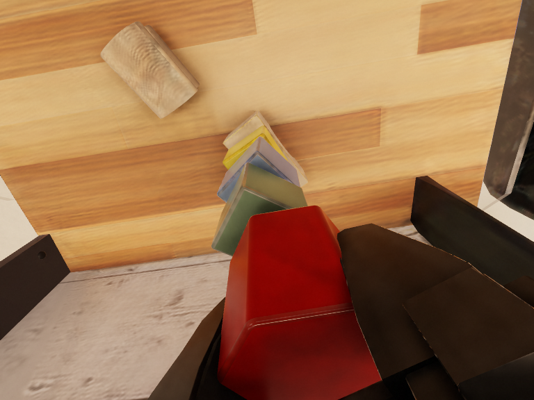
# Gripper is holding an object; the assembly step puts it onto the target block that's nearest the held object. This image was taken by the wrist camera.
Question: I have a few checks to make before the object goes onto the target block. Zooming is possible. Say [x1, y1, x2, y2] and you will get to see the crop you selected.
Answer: [140, 90, 450, 400]
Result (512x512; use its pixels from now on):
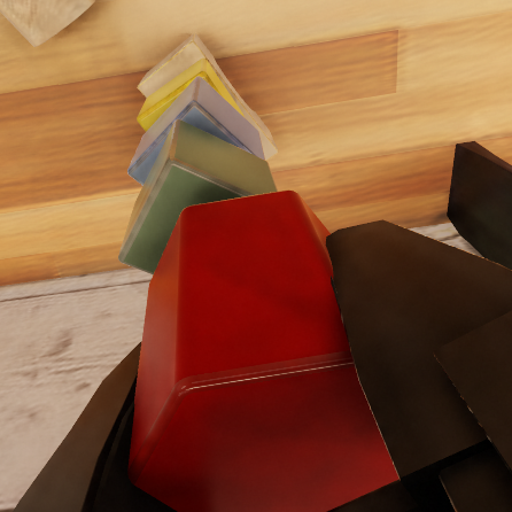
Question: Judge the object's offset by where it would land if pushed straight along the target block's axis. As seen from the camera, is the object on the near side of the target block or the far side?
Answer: far
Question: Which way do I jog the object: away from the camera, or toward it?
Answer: toward
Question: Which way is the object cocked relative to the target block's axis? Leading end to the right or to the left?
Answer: left
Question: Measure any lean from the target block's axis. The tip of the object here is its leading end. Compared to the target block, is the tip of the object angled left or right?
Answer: Left.
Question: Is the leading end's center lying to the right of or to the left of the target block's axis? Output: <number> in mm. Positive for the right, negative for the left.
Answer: 10.0
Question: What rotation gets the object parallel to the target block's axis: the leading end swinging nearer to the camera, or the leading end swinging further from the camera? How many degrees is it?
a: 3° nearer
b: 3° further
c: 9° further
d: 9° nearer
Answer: b
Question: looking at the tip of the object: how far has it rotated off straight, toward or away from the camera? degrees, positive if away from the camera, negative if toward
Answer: -3°
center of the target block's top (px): (199, 238)
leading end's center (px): (247, 270)
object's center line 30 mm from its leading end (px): (277, 396)
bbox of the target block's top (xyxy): [114, 156, 288, 306]
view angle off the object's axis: 40°
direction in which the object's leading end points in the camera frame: [-0.07, -0.45, 0.89]
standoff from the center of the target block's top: 6.6 mm
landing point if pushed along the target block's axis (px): (244, 252)
